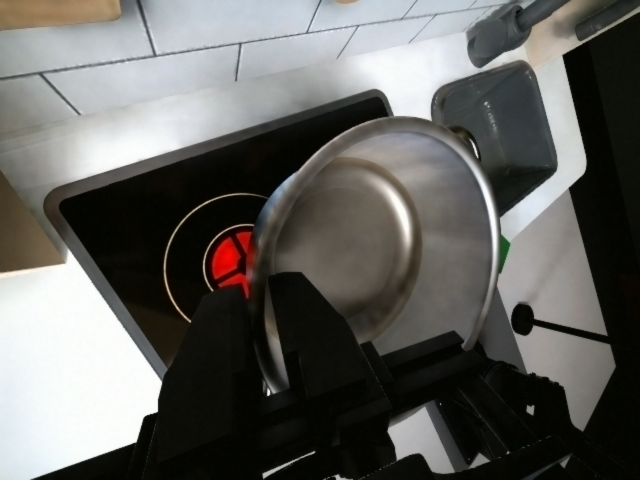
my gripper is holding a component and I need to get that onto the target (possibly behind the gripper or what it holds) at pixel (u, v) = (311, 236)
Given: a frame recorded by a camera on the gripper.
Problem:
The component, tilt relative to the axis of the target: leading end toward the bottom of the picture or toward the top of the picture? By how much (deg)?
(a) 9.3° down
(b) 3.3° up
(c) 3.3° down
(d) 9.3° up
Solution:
d
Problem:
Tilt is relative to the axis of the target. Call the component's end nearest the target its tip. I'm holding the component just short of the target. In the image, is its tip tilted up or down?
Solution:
Up
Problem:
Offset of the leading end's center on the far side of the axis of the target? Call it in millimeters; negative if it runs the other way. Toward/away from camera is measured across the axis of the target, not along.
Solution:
-7
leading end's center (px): (340, 257)
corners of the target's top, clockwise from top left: (52, 202), (380, 94), (442, 253), (213, 436)
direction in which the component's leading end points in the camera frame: [-0.43, -0.14, 0.89]
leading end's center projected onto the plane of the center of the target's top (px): (304, 254)
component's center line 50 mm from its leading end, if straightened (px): (403, 263)
